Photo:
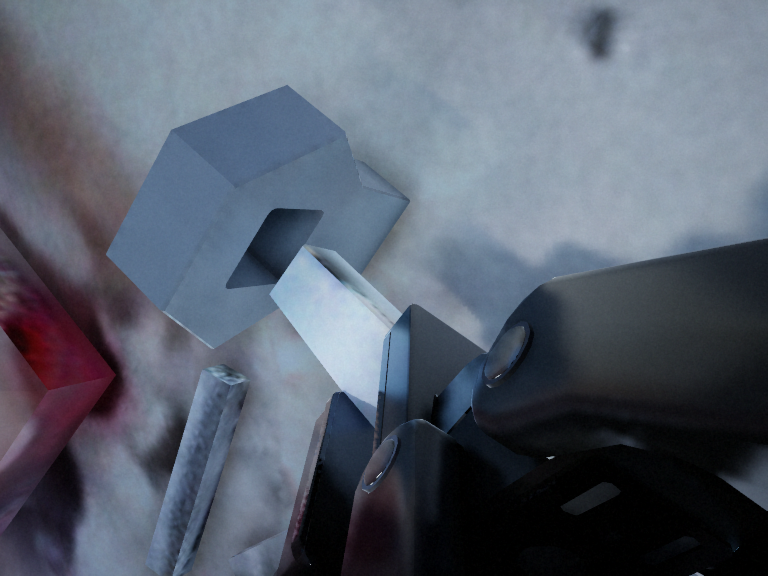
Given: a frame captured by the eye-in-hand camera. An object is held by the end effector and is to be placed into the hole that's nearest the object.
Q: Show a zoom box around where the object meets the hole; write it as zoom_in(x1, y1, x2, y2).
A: zoom_in(150, 110, 470, 430)
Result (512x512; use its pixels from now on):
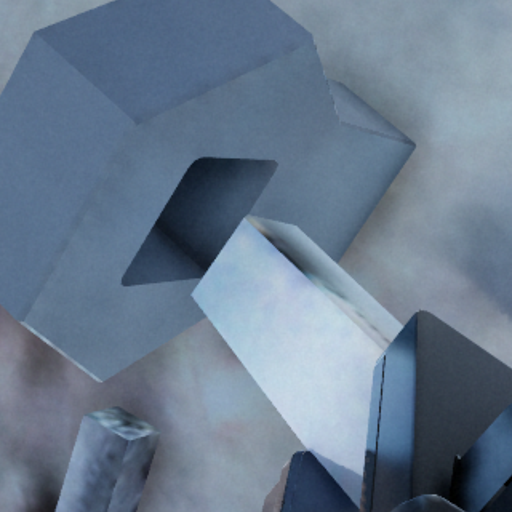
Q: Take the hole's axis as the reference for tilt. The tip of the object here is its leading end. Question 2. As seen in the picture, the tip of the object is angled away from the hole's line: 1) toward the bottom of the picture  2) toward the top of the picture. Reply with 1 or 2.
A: 2
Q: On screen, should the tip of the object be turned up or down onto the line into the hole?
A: down
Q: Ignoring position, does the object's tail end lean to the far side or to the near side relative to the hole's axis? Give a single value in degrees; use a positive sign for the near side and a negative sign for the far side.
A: 3
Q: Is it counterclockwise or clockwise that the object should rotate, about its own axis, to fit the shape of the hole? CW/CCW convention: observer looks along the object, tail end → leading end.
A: counterclockwise
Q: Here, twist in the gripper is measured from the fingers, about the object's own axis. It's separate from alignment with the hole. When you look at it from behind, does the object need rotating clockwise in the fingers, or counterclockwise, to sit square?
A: counterclockwise
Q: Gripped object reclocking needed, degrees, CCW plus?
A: +6°
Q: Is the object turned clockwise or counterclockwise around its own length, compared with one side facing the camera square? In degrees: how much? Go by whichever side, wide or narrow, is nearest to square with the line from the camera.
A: counterclockwise, 20°
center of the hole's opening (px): (202, 221)
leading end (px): (242, 256)
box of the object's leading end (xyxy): [181, 212, 301, 296]
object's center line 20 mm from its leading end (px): (361, 387)
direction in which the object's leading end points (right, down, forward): [-0.64, -0.67, 0.37]
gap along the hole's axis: 6.5 mm
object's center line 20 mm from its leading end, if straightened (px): (375, 377)
